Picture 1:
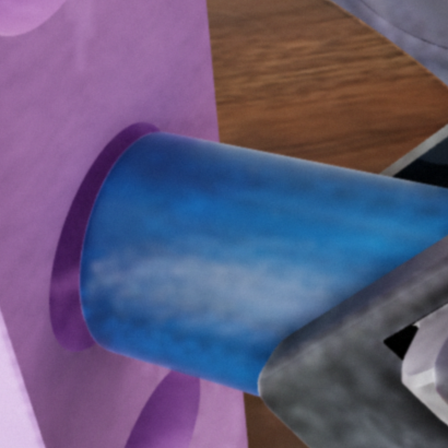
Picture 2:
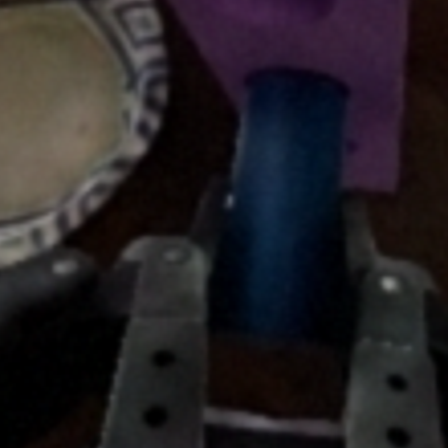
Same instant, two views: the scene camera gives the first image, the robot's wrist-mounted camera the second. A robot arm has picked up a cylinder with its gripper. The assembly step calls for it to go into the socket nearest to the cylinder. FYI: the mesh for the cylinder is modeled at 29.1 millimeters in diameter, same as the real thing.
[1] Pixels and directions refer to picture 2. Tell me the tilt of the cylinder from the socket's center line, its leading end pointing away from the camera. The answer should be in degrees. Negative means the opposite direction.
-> 7
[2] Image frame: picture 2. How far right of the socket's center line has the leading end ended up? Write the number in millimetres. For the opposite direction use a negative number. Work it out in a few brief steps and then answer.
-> Leading end at (297, 97), socket at (296, 88)
Gap along the axis ≈ 3.0 mm
Pushed straight in, it lands at (298, 87)
Its miss has a component of 1.5 px right
Scale that way ≈ 3.45 px/mm
Offset = 1.5 / 3.45 = 0.4 mm
Answer: 0.4
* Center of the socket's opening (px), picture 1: (113, 238)
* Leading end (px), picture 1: (134, 240)
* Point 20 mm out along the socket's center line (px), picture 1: (254, 288)
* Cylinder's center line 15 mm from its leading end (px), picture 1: (241, 267)
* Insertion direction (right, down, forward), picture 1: [-0.85, -0.30, 0.43]
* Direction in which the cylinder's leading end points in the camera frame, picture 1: [-0.84, -0.21, 0.50]
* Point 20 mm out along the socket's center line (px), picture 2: (287, 158)
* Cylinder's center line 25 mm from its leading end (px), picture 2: (286, 185)
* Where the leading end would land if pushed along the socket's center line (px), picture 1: (114, 233)
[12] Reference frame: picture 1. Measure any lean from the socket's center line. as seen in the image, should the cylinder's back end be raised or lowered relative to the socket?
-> it should be lowered.
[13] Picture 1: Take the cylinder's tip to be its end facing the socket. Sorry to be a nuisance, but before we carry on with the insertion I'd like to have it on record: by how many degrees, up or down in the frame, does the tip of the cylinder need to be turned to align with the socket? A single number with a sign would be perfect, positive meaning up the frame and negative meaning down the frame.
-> +5°
